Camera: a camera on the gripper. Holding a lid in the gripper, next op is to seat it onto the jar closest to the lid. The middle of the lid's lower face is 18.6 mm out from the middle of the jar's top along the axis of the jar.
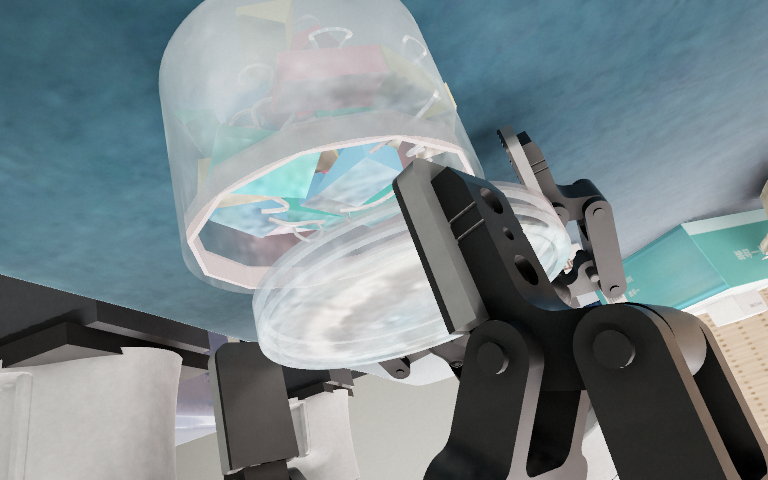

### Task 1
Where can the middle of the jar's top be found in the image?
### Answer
(341, 229)
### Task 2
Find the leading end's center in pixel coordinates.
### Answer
(408, 276)
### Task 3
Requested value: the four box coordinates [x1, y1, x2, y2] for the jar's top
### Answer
[190, 137, 477, 289]
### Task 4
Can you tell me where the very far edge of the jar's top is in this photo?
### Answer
(361, 274)
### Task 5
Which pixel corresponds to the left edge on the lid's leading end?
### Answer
(262, 324)
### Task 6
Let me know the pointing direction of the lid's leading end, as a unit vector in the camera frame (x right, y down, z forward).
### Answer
[-0.29, -0.84, 0.46]
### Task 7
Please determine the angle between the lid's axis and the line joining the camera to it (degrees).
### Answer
67.6
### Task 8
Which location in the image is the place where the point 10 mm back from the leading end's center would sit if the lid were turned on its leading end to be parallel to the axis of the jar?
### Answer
(417, 304)
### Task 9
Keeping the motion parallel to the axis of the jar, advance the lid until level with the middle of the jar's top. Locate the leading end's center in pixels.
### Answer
(391, 228)
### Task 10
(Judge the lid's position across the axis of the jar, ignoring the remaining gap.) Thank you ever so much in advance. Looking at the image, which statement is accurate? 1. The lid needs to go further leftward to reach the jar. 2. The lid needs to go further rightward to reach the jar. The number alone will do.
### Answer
1
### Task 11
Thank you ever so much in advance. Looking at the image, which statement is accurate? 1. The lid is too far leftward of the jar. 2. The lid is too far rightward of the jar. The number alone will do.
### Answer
2
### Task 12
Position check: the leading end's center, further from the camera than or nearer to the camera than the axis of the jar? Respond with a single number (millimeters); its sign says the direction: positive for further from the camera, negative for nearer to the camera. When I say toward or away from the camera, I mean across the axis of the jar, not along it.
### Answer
11.4
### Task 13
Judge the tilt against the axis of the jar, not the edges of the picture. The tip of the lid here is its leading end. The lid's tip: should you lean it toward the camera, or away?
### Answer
toward
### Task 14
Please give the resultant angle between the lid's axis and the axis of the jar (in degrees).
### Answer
4.2
